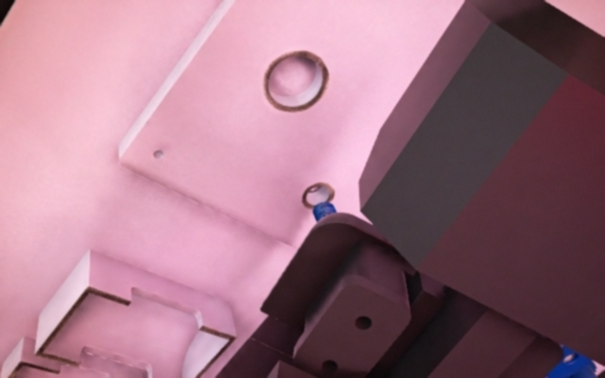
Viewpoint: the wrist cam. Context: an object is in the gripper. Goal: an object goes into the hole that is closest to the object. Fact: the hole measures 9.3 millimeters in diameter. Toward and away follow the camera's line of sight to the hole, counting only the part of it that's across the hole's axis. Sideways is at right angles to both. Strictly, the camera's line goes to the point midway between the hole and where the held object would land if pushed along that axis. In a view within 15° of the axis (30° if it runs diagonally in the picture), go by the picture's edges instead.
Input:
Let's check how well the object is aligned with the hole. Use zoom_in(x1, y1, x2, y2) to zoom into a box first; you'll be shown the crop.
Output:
zoom_in(260, 130, 360, 230)
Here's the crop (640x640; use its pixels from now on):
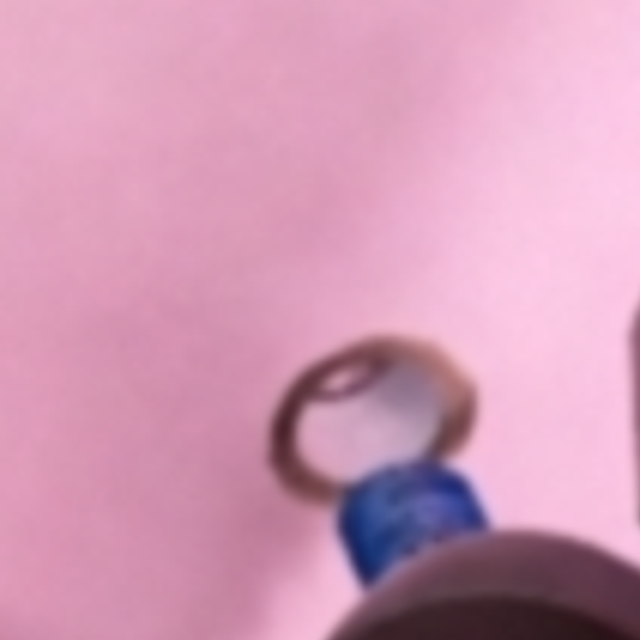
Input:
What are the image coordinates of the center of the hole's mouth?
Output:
(372, 425)
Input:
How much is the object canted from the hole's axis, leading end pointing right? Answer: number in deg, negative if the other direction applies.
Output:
+1
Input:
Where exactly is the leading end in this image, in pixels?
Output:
(405, 513)
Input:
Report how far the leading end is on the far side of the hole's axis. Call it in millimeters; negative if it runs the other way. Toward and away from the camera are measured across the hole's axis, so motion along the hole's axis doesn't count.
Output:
-4
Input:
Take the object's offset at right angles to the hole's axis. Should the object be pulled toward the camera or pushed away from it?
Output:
pushed
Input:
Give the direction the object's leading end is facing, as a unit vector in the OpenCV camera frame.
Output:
[-0.24, -0.57, 0.78]
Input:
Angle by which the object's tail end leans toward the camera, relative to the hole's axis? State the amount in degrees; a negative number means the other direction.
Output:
0
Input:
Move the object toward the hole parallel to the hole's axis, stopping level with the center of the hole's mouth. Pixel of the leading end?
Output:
(346, 384)
